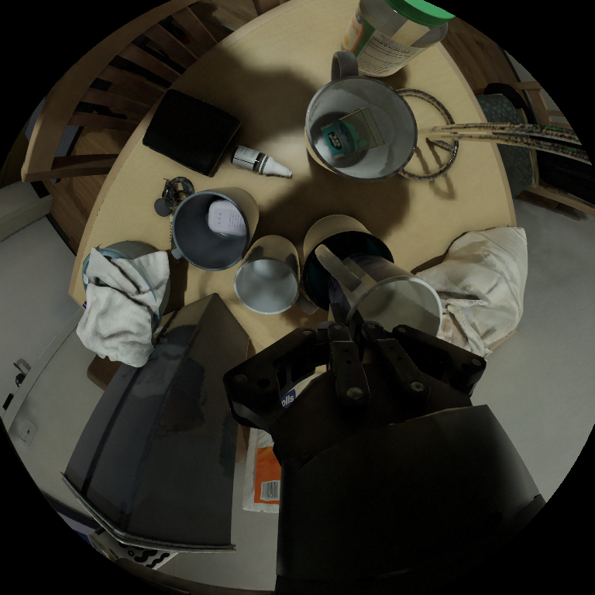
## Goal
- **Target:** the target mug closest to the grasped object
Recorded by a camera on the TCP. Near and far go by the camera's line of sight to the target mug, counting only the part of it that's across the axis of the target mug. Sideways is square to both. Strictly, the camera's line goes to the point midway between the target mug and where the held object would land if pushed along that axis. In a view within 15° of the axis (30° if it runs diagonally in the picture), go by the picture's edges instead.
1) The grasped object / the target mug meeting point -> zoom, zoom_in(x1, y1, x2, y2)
zoom_in(240, 200, 470, 430)
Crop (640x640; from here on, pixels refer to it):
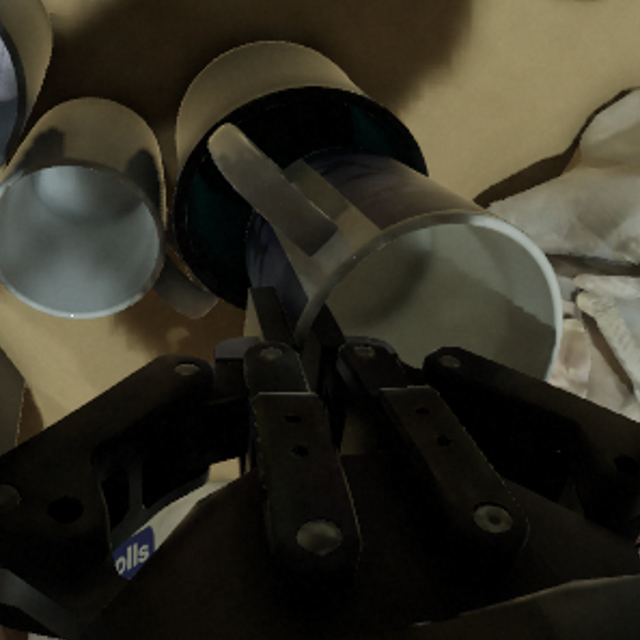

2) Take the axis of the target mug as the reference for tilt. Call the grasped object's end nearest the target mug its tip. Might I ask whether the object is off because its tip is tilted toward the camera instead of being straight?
No

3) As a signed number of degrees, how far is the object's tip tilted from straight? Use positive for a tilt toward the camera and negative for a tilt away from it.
-12°

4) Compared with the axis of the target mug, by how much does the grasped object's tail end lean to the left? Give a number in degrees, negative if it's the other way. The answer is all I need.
-6

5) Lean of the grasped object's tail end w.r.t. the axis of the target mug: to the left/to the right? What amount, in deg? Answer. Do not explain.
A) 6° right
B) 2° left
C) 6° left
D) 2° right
A

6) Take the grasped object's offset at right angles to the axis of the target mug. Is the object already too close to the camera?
No

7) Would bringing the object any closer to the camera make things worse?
No

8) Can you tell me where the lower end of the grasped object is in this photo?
[341, 243]

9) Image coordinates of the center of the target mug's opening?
[306, 216]

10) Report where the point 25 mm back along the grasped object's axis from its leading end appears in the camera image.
[360, 266]

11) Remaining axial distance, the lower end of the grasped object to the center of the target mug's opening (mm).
10.6 mm

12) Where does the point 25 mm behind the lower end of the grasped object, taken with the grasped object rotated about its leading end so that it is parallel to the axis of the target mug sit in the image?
[358, 281]

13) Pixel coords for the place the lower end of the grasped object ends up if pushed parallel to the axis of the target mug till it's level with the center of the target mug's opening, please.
[334, 229]
